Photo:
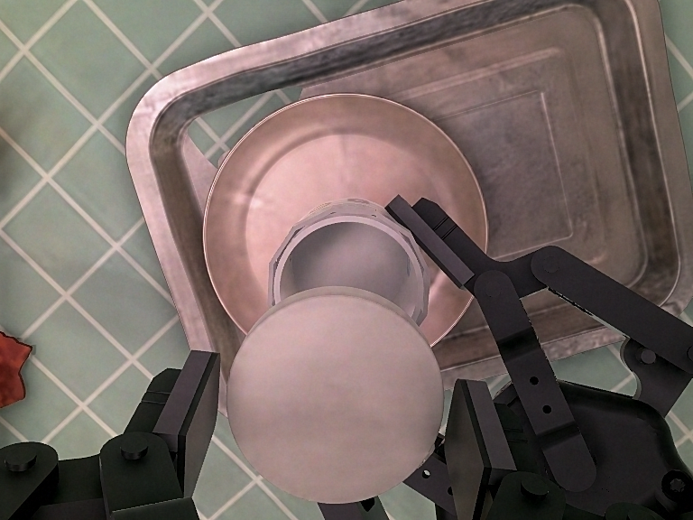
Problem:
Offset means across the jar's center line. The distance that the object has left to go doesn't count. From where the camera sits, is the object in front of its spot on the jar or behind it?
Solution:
behind
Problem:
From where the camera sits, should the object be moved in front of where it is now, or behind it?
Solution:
in front
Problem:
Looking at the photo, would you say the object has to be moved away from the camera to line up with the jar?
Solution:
No
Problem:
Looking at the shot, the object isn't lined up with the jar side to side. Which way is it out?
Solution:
Left
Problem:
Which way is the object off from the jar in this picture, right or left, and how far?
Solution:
Left, 2.0 mm
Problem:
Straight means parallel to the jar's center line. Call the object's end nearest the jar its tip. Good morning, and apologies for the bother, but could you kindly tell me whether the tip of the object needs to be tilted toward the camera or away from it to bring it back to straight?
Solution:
Toward
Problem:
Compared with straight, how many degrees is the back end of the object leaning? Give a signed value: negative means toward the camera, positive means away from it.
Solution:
-3°
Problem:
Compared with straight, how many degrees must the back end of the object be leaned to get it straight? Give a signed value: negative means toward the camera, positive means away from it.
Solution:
+3°
